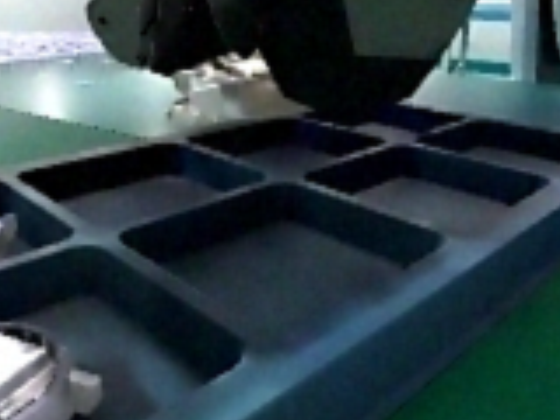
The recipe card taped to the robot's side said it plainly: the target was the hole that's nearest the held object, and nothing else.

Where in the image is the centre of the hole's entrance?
[283, 236]

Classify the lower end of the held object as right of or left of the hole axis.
Left

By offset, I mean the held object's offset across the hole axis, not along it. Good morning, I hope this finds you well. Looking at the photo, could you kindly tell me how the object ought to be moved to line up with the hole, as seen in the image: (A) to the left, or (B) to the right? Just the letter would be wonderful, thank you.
B

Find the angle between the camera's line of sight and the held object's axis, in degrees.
74 degrees

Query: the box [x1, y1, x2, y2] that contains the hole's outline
[110, 180, 454, 339]

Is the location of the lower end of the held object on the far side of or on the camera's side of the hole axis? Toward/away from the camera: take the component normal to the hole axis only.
Far side

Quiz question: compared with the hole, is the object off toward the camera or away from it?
Away from it

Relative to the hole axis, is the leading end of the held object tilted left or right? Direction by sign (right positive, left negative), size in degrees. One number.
7

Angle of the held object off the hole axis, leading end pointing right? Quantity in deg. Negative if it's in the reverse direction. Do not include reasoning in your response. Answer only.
7

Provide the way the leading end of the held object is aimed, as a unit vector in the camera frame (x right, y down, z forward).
[0.10, 0.92, 0.39]

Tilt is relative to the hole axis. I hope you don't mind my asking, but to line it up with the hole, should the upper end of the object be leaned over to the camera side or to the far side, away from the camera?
Far side

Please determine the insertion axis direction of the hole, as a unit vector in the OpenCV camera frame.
[-0.01, 0.95, 0.30]

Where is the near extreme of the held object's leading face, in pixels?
[269, 121]

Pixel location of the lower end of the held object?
[269, 98]

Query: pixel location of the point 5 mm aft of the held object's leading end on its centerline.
[266, 79]

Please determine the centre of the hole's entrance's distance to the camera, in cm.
14.6 cm

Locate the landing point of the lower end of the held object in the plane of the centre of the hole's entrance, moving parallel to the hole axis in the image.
[269, 221]
